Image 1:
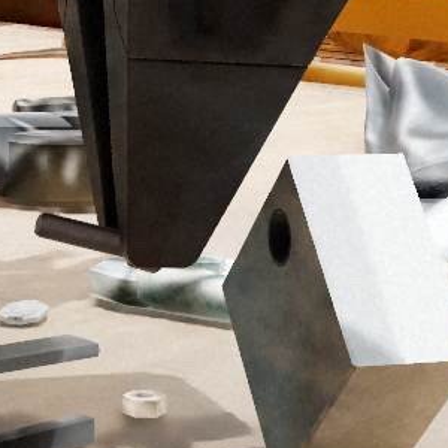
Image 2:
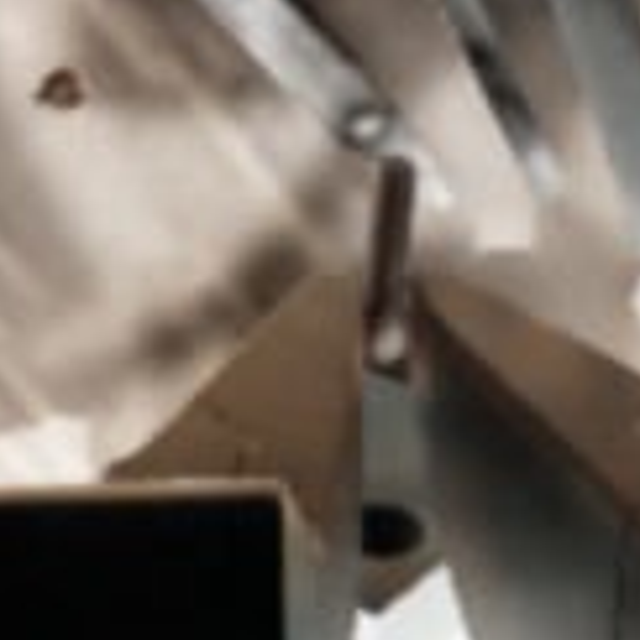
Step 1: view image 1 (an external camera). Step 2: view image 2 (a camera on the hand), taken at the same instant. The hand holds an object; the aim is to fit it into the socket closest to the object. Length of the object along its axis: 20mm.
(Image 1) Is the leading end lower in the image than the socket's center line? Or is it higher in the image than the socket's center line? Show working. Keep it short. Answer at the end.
Leading end at [161, 253], socket at [279, 237]
Gap along the axis ≈ 19.6 mm
Pushed straight in, it lands at [279, 248]
Its miss has a component of 11.1 px down in the image
Scale that way ≈ 6.4 px/mm
Offset = 11.1 / 6.4 = 1.7 mm
Answer: Lower
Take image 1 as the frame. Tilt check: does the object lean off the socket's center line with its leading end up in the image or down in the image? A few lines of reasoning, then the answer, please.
Leading end at [161, 253]
20 mm back along its center line: [39, 224]
If it were straight, that would be at [35, 258]
The difference has a component of 33.7 px up in the image
At about 6.7 px/mm, that's 33.7 / 6.7 = 5.0 mm
Its rear end leans asin(5.0 / 20) = 14° that way, so its leading end points down in the image
Answer: Down
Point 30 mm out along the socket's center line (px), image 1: [97, 244]
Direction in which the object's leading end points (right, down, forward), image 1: [0.91, 0.25, 0.34]
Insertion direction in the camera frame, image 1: [0.93, 0.00, 0.37]
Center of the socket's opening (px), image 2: [378, 530]
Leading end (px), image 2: [377, 342]
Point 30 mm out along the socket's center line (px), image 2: [380, 248]
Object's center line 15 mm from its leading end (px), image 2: [391, 212]
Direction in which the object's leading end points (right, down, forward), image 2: [-0.04, 0.86, 0.51]
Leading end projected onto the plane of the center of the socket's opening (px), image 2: [376, 519]
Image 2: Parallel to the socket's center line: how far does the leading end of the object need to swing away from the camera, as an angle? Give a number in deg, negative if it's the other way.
-14
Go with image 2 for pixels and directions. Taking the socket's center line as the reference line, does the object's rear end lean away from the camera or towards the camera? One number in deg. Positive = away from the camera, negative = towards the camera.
-14
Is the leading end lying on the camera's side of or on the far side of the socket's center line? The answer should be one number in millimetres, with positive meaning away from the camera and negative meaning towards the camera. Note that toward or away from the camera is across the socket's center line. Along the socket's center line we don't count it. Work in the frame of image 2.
1.8
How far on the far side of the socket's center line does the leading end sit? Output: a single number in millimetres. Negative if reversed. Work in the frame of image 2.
1.8
